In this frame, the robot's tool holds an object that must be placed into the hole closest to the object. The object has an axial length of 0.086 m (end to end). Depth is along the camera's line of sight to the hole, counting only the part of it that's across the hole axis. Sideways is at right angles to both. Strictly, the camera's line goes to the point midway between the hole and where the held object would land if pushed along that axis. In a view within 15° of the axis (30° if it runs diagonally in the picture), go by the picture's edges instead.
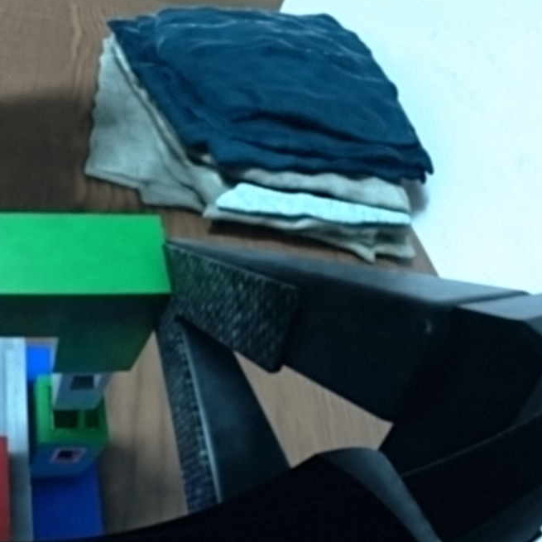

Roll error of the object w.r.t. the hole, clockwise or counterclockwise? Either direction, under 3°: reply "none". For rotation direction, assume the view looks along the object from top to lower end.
none
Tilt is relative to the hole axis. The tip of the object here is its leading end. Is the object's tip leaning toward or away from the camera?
It's leaning away from the camera.
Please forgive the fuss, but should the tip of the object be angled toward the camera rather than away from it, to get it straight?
Yes
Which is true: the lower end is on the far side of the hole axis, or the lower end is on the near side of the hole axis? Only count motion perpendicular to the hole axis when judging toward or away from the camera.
far side
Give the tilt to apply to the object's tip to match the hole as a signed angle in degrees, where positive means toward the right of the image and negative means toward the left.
-2°
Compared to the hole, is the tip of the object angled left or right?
Right.
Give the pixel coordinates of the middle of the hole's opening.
(73,408)
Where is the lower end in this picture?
(71,394)
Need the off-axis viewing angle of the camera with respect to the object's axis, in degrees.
19°
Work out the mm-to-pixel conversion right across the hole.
2.8
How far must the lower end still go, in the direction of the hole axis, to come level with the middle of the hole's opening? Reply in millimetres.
5.6 mm
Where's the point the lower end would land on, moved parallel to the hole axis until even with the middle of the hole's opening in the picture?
(68,401)
